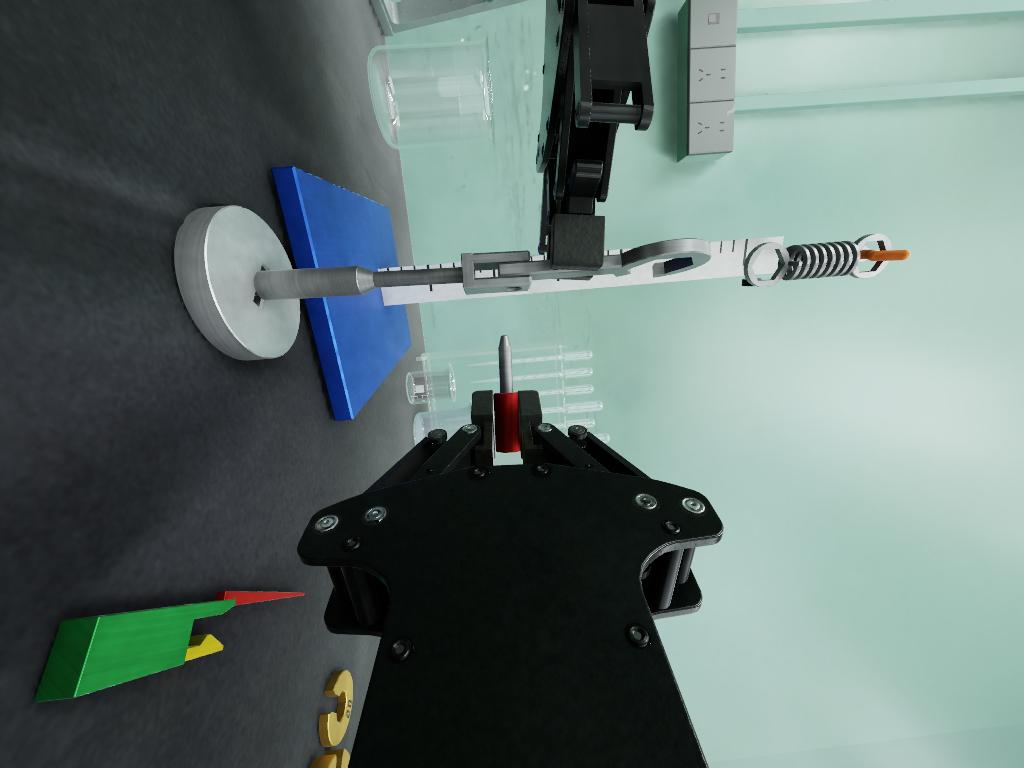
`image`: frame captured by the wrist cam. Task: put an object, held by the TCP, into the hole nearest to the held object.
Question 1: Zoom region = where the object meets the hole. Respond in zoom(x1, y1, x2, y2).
zoom(390, 250, 600, 460)
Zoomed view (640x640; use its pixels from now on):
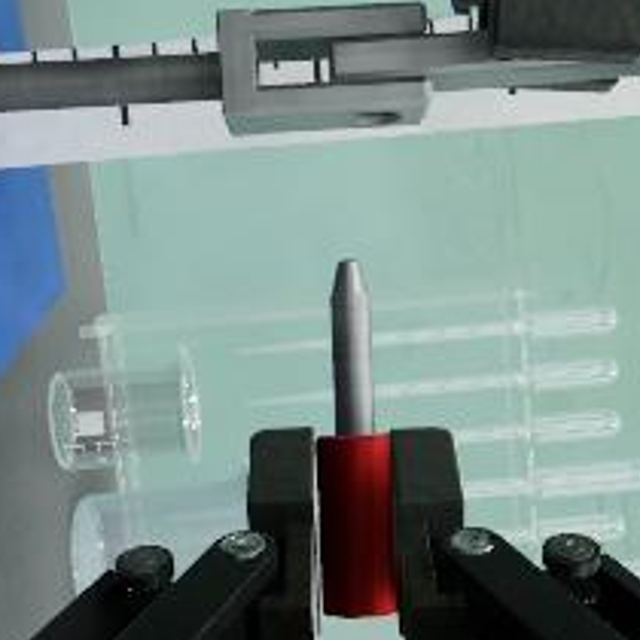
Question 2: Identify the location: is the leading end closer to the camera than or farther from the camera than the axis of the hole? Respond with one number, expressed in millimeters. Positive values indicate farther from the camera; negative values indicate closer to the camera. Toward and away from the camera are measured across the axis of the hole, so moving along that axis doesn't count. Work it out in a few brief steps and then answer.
Leading end at (348, 260), hole at (375, 117)
Gap along the axis ≈ 18.5 mm
Pushed straight in, it lands at (339, 112)
Its miss has a component of 8.1 px closer to the camera
Scale that way ≈ 1.89 px/mm
Offset = 8.1 / 1.89 = 4.3 mm
=> -4.3
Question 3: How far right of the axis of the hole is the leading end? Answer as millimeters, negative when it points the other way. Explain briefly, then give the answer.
Leading end at (348, 260), hole at (375, 117)
Gap along the axis ≈ 18.5 mm
Pushed straight in, it lands at (339, 112)
Its miss has a component of 35.7 px left
Scale that way ≈ 7.92 px/mm
Offset = 35.7 / 7.92 = 4.5 mm
=> -4.5
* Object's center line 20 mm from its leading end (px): (355, 421)
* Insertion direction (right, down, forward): [-0.06, -1.00, -0.01]
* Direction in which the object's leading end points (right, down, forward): [-0.04, -1.00, 0.00]
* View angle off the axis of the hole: 77°
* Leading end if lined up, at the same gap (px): (384, 262)
